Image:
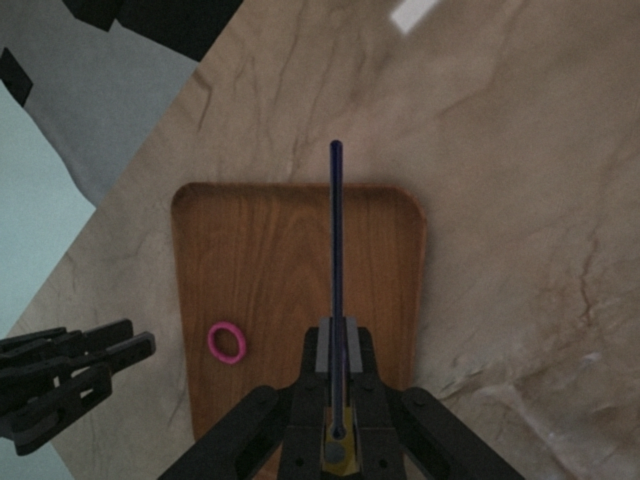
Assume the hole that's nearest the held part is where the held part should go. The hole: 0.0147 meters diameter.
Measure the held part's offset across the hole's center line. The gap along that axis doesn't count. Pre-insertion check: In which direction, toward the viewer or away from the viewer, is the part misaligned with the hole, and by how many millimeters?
Toward the viewer, 13.5 mm
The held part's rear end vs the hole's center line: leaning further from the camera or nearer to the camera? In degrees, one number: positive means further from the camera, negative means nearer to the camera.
0
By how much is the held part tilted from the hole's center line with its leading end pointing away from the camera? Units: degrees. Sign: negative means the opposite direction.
0
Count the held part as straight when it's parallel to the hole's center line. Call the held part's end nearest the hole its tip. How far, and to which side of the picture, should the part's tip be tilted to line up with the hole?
2° to the left
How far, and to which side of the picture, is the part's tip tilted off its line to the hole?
2° to the right
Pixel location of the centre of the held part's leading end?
(338, 437)
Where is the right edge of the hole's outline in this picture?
(344, 453)
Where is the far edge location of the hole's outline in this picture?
(333, 442)
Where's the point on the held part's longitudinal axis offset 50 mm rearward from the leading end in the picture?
(337, 358)
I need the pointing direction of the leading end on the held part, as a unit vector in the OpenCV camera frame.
[0.02, 0.98, 0.21]
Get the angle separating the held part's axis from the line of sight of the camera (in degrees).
45°
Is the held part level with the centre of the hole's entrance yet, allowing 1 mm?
no
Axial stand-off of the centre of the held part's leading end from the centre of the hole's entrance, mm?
25.5 mm
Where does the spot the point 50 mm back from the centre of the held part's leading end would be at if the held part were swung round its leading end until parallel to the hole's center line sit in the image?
(341, 359)
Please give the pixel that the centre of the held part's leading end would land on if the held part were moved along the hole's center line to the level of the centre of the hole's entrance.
(336, 473)
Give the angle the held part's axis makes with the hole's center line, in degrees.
2°
